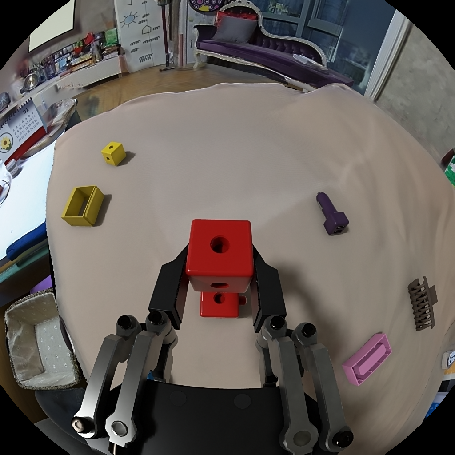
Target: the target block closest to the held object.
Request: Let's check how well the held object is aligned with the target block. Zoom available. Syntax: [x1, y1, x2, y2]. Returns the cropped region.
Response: [130, 190, 300, 360]
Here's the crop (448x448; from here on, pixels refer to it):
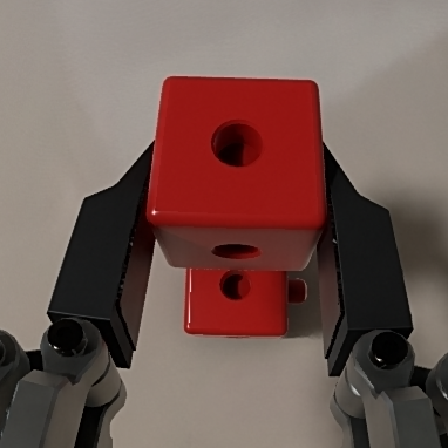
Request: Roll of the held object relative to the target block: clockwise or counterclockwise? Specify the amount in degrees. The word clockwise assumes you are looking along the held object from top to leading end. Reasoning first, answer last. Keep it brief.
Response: Across its leading end, its midline runs from (172, 205) to (304, 209)
Matched to the target block, that would run from (172, 205) to (304, 209)
So it's rolled about 0°
Final answer: 0°
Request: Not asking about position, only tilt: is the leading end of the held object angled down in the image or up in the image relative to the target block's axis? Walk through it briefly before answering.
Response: Leading end at (238, 208)
30 mm back along its center line: (238, 154)
If it were straight, that would be at (238, 167)
The difference has a component of 13.6 px up in the image
At about 4.45 px/mm, that's 13.6 / 4.45 = 3.1 mm
Its top leans asin(3.1 / 30) = 6° that way, so its leading end points down in the image
Final answer: Down
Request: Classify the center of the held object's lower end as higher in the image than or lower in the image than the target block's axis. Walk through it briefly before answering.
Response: Leading end at (238, 208), target block at (238, 234)
Gap along the axis ≈ 44.2 mm
Pushed straight on, it lands at (238, 243)
Its miss has a component of 8.5 px down in the image
Scale that way ≈ 2.79 px/mm
Offset = 8.5 / 2.79 = 3.0 mm
Final answer: Lower
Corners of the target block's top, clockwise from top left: (195, 143), (285, 145), (287, 334), (185, 331)
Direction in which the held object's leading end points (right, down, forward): [-0.03, 0.57, 0.82]
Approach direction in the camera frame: [-0.04, 0.48, 0.88]
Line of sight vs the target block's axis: 13°
